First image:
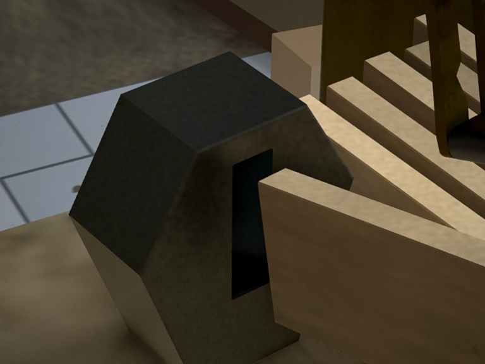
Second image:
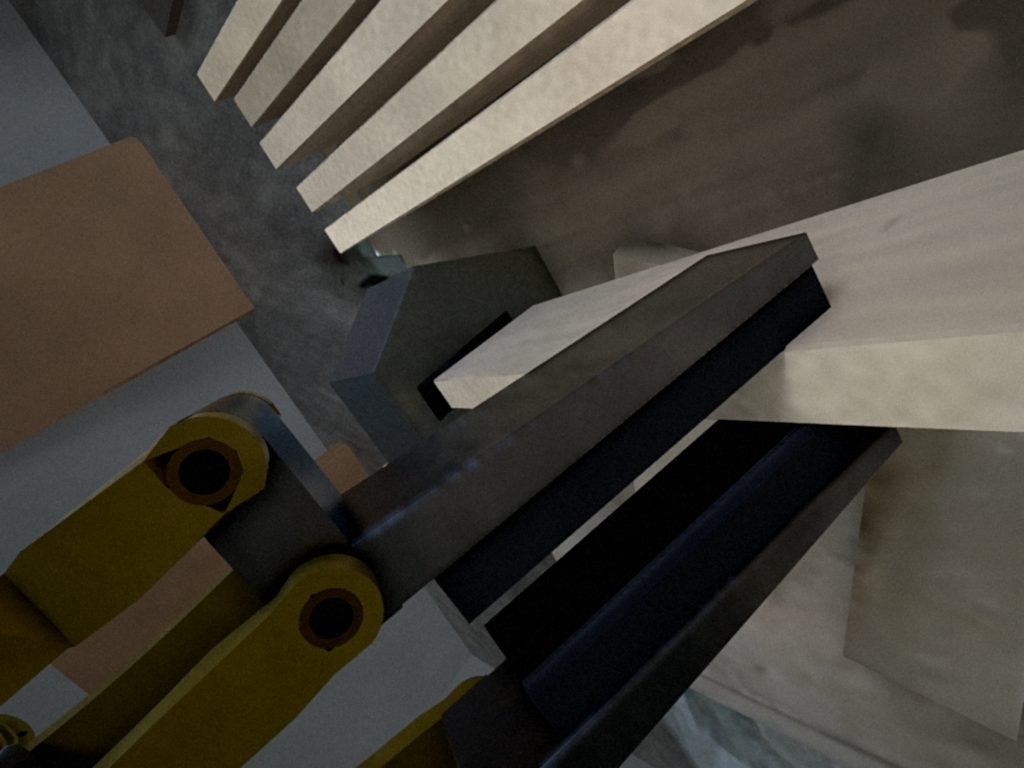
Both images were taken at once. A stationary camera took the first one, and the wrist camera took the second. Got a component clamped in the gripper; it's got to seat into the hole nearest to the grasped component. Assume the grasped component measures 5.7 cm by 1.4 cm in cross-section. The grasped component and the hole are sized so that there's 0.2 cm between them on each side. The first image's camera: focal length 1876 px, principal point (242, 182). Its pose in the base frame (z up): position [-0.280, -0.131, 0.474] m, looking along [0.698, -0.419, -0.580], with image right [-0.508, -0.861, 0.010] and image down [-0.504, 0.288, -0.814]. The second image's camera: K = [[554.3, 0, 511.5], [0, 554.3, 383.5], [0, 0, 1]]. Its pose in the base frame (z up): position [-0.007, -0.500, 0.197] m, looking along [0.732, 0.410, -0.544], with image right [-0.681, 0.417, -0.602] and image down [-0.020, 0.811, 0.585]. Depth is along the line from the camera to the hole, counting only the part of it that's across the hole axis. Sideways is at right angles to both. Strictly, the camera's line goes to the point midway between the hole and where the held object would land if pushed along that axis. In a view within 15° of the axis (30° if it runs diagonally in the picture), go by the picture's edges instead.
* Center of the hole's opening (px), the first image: (251, 225)
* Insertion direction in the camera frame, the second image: [-0.62, 0.08, 0.78]
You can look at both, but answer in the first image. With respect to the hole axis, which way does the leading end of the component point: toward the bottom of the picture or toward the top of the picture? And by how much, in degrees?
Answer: Down, 11°
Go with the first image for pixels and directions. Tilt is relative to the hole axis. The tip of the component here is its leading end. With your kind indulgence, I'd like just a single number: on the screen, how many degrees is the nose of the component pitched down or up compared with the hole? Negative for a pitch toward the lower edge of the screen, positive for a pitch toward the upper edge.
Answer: -11°
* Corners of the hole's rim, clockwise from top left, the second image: (415, 387), (506, 310), (525, 342), (439, 421)
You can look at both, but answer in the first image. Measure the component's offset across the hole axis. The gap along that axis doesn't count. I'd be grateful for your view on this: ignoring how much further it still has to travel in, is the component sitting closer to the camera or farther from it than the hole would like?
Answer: farther
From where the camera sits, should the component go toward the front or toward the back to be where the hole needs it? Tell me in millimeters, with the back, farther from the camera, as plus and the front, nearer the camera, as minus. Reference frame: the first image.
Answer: -1.7 mm
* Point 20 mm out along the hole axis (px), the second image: (502, 357)
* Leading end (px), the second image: (494, 354)
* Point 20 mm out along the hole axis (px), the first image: (286, 252)
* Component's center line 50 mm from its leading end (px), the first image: (379, 286)
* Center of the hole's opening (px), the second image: (475, 362)
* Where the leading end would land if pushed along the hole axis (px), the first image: (254, 226)
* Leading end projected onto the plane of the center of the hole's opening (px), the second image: (474, 358)
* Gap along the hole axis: 14.4 mm
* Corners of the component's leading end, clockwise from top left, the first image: (256, 181), (285, 167), (301, 307), (274, 322)
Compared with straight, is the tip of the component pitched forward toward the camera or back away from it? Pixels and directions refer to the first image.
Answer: The tip is pitched back away from the camera.
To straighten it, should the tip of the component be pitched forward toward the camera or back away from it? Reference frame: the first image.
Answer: The tip should be pitched forward toward the camera.
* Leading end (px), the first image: (279, 245)
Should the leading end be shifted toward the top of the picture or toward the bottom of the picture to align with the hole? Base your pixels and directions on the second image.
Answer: Down
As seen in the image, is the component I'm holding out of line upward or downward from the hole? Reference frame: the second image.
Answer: upward
